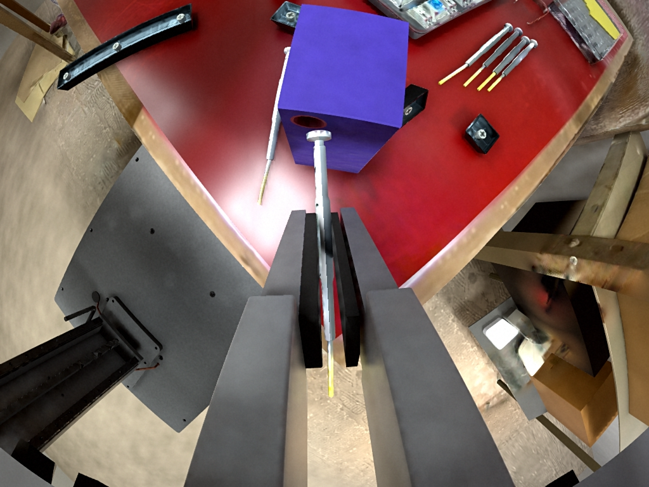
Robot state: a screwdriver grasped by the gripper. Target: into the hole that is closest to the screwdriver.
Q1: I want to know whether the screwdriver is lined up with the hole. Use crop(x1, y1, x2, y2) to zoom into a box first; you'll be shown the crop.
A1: crop(230, 80, 390, 240)
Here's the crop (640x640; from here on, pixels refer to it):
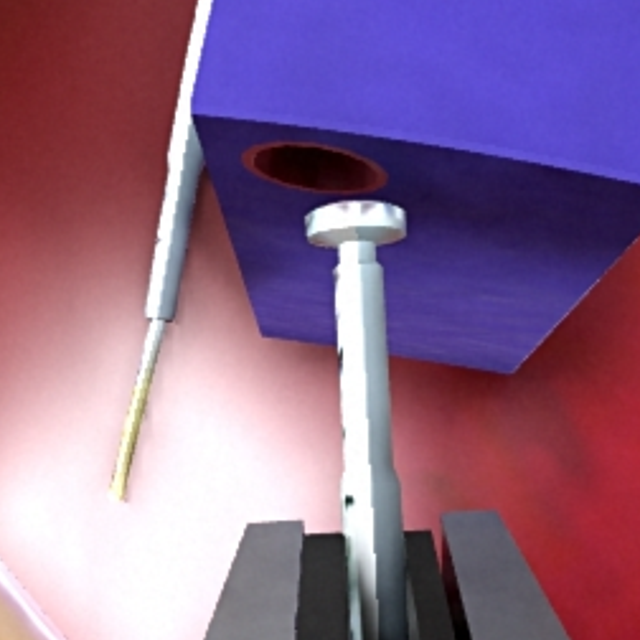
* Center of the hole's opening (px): (314, 169)
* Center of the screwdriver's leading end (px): (355, 210)
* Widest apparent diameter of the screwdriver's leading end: 98 px
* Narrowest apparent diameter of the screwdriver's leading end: 24 px
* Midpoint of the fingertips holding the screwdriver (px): (376, 606)
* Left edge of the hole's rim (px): (251, 160)
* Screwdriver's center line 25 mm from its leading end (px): (372, 555)
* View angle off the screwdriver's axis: 76°
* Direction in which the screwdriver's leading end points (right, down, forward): [-0.05, -0.99, -0.14]
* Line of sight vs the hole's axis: 71°
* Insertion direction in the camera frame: [0.15, -0.99, -0.07]
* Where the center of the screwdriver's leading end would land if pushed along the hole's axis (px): (360, 176)

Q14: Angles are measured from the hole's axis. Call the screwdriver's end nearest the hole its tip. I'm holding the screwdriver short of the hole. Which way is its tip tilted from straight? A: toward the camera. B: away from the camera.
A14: A

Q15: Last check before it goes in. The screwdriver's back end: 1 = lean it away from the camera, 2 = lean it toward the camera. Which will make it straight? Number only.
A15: 2
